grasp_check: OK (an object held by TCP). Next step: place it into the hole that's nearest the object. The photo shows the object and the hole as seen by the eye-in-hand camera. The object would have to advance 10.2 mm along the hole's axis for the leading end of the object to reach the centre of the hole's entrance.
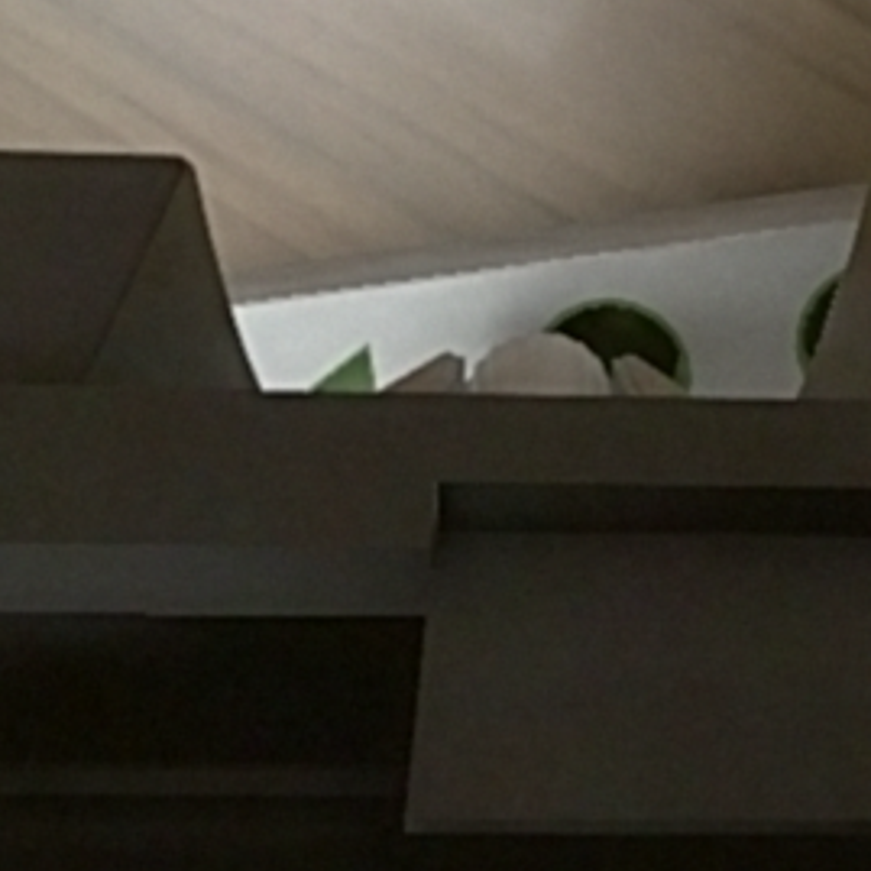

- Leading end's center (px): (537, 404)
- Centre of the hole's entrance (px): (608, 378)
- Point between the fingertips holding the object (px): (530, 385)
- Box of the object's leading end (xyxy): [462, 333, 611, 475]
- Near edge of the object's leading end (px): (542, 332)
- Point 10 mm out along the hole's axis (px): (607, 416)
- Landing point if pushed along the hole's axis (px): (542, 367)
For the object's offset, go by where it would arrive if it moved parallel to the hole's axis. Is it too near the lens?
Yes
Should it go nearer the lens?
No
